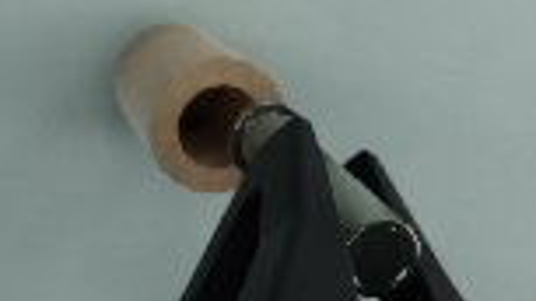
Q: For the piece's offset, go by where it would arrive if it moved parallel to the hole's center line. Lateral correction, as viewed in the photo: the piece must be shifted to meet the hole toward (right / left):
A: Left

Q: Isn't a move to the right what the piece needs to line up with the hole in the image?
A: No

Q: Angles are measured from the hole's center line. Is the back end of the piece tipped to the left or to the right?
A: left

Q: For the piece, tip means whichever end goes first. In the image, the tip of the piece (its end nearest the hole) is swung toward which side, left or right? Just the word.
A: right

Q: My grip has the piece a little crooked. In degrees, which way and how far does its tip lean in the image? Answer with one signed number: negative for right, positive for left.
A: -3.6°
